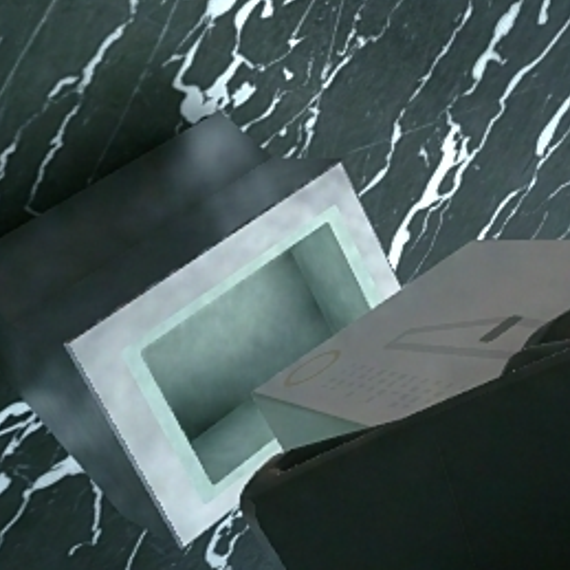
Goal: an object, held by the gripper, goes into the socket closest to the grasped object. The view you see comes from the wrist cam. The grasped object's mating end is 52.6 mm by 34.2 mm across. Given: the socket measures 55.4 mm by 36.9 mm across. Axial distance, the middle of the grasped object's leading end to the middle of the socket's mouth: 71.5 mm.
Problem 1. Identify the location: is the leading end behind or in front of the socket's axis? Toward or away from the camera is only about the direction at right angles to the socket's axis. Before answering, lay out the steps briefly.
Leading end at [408, 389], socket at [272, 350]
Gap along the axis ≈ 71.5 mm
Pushed straight in, it lands at [233, 342]
Its miss has a component of 39.6 px toward the viewer
Scale that way ≈ 3.8 px/mm
Offset = 39.6 / 3.8 = 10.4 mm
So: In front

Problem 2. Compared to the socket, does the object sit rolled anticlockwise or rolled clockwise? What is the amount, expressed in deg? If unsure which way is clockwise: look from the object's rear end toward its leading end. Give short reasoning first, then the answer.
Across its leading end, its midline runs from [294, 472] to [513, 313]
Matched to the socket, that would run from [294, 473] to [513, 313]
So it's rolled about 0°
So: 0°

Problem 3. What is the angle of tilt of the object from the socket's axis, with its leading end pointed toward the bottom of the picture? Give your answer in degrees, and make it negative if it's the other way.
+1

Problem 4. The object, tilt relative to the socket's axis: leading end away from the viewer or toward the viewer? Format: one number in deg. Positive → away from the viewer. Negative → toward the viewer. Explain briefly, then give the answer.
If it were straight, the object would be seen about 36° from end-on
It's seen about 26° from end-on
Its rear end leans 36 - 26 = 10° toward the viewer, so its leading end points away from the viewer
So: +10
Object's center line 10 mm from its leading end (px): [431, 395]
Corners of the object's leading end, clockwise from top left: [248, 393], [472, 238], [552, 386], [340, 550]
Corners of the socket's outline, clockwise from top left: [138, 351], [328, 220], [390, 348], [213, 486]
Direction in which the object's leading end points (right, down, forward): [-0.44, 0.07, 0.90]
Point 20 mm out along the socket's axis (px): [315, 361]
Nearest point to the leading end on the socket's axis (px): [452, 398]
